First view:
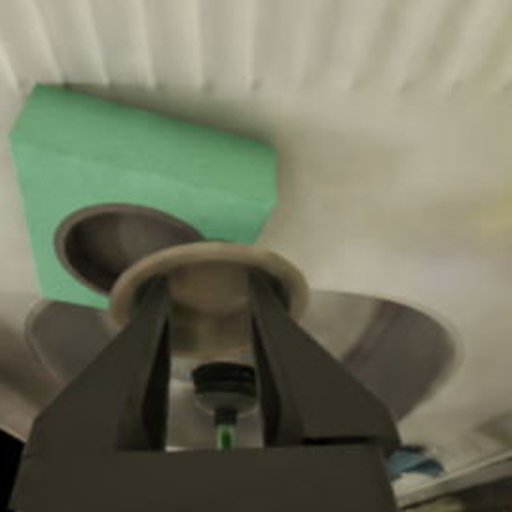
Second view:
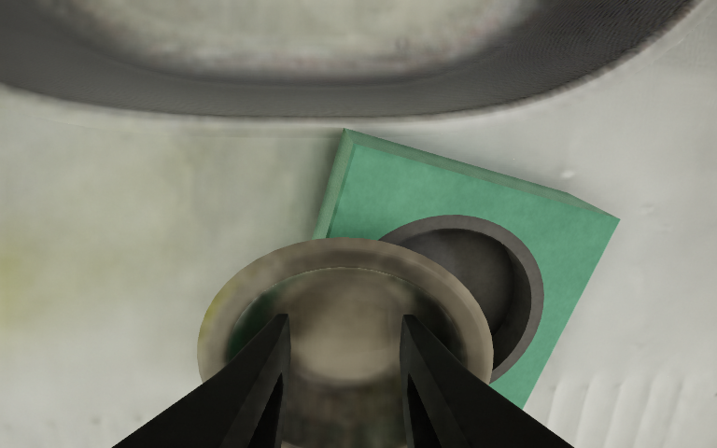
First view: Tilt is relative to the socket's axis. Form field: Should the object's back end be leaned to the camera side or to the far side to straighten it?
The back end should be leaned 5° to the far side.
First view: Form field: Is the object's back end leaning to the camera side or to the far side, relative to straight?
The back end leans 5° to the camera side.
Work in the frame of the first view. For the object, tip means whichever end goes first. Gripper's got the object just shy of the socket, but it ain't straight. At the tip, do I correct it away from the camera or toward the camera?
Toward
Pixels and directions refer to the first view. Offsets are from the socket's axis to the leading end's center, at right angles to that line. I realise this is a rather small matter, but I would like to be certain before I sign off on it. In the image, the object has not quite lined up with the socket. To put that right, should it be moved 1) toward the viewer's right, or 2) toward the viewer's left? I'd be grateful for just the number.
2
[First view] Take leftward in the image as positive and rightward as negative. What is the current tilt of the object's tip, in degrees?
6°
